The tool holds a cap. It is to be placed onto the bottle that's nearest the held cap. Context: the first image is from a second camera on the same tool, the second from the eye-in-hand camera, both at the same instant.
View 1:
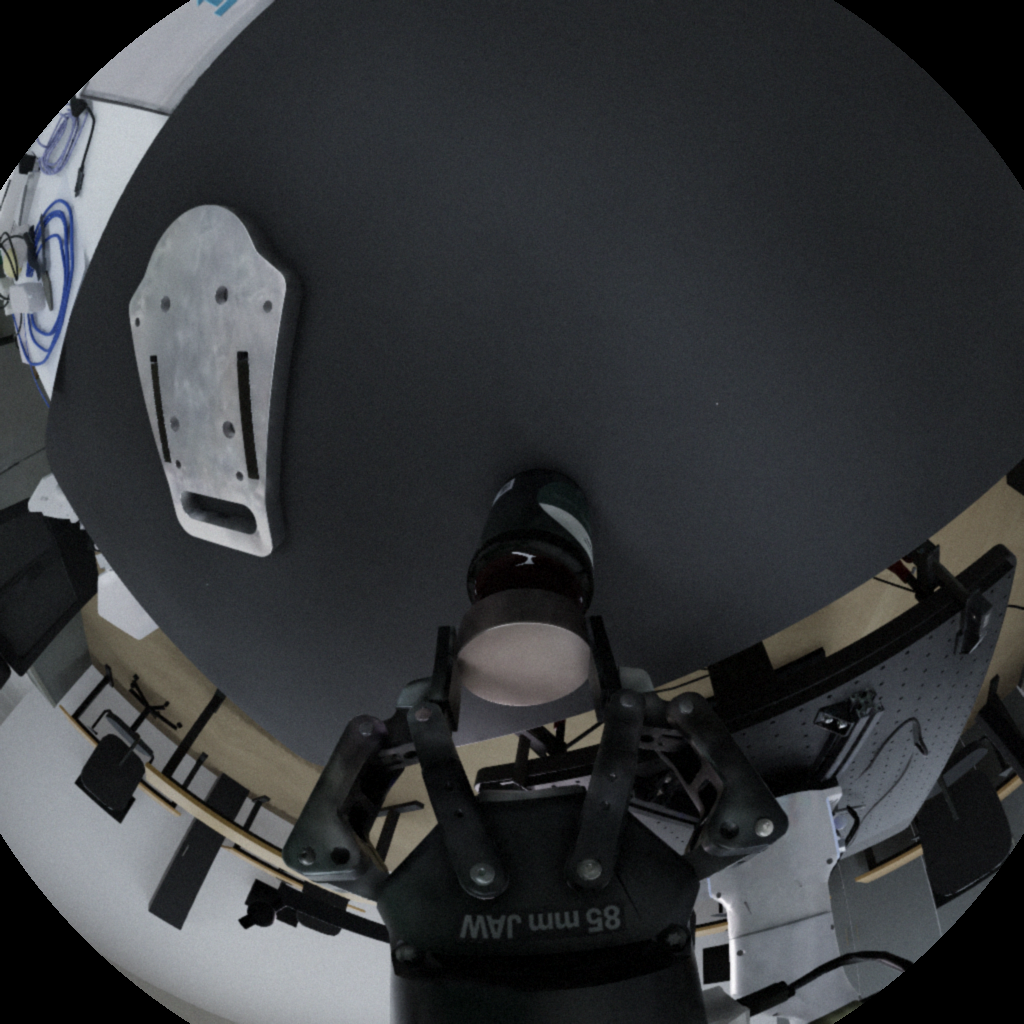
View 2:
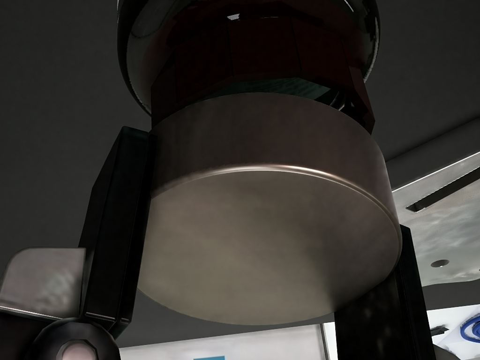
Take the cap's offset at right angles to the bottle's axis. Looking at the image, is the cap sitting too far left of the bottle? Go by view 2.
Yes
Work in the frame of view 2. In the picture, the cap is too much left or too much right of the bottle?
Too much left
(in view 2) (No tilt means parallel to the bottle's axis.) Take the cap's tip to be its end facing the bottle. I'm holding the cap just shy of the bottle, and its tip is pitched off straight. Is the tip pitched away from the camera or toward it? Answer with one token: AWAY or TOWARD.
AWAY
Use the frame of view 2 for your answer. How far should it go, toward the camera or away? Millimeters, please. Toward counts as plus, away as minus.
+2 mm
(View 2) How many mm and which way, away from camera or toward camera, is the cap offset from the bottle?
2 mm away from the camera.
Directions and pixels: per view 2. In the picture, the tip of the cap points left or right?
right
